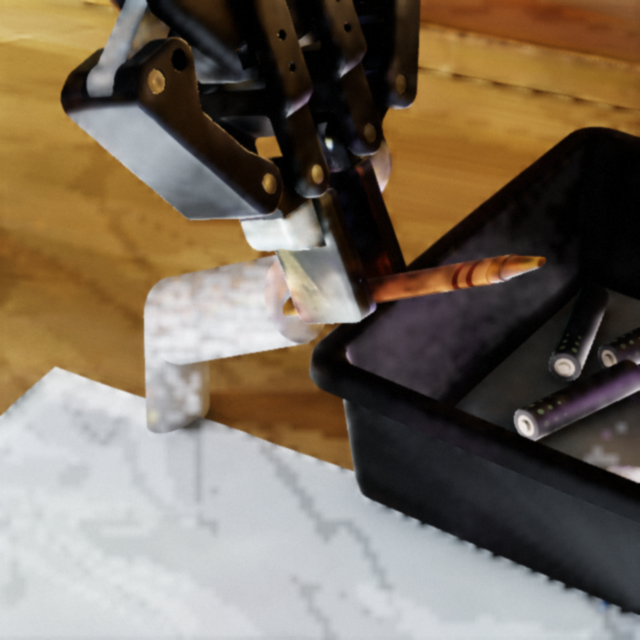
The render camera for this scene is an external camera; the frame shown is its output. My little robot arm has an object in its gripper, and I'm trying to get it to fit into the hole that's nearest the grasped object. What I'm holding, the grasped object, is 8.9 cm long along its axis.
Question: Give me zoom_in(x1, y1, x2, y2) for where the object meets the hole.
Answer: zoom_in(240, 210, 410, 380)
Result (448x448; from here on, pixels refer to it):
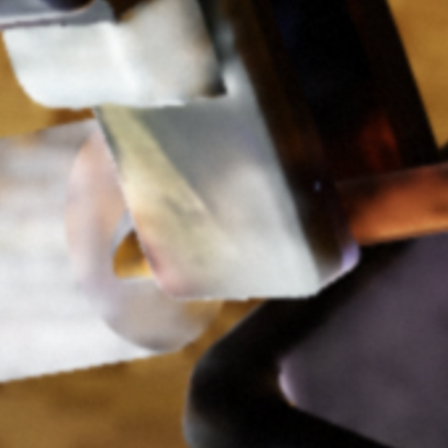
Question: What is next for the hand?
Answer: Shift the object 1.6 mm up in the image and 4.0 mm away from the camera. Then push it straight in.
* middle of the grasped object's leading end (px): (140,249)
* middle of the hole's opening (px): (150,231)
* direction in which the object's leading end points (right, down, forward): [-0.72, 0.12, 0.68]
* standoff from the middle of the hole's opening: 2.0 mm
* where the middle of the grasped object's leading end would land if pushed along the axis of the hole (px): (127,251)
